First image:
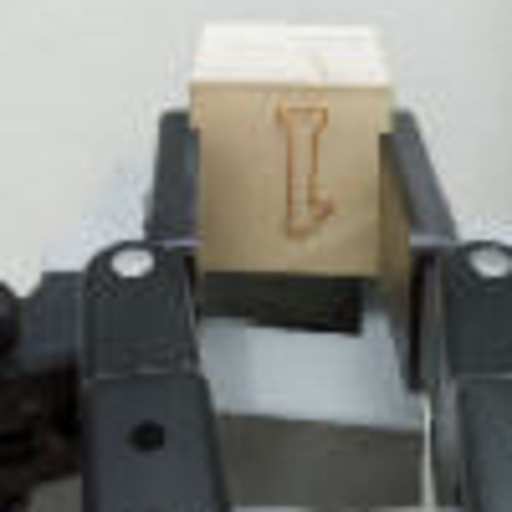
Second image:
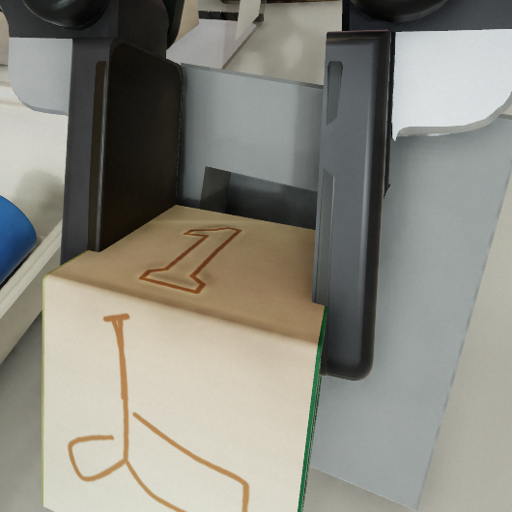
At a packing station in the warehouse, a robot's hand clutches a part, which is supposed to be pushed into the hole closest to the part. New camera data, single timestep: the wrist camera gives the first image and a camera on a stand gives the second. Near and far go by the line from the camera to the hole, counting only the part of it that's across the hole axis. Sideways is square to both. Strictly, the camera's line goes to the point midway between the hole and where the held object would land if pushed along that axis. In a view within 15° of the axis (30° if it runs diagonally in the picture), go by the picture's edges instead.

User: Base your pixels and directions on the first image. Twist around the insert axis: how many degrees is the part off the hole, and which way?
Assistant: 4°, counterclockwise
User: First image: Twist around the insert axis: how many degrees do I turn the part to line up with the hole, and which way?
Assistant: 4°, clockwise
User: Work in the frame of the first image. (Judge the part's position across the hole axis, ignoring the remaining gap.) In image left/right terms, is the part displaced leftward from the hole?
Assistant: No
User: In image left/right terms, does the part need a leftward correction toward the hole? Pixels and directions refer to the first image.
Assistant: Yes
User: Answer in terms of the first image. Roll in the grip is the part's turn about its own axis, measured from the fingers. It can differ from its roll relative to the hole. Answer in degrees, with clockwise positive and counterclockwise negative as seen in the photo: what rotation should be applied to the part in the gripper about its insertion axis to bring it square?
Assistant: -3°
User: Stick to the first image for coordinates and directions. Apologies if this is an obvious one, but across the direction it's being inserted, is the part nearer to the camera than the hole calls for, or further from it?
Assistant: further
